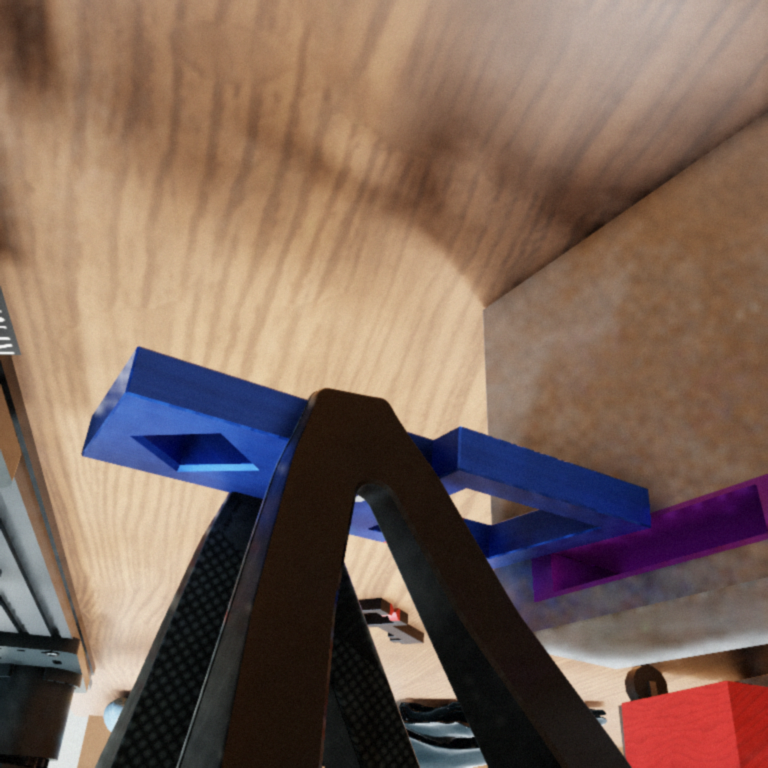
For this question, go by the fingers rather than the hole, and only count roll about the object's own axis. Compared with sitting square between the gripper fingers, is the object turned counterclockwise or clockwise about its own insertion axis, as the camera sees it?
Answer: Clockwise
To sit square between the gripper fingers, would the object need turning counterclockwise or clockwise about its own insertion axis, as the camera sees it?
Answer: Counterclockwise
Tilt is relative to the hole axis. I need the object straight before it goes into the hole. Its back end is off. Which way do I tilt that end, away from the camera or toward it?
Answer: Toward the camera.
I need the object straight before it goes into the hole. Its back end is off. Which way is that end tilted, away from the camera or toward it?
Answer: Away from the camera.
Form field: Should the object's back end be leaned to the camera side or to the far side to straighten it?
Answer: The back end should be leaned 4° to the camera side.
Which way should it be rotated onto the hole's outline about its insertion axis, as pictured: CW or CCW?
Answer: CCW
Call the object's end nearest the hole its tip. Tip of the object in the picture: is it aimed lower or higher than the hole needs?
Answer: higher
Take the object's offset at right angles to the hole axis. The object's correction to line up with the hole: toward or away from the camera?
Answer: Toward
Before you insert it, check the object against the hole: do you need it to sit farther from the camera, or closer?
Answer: Closer
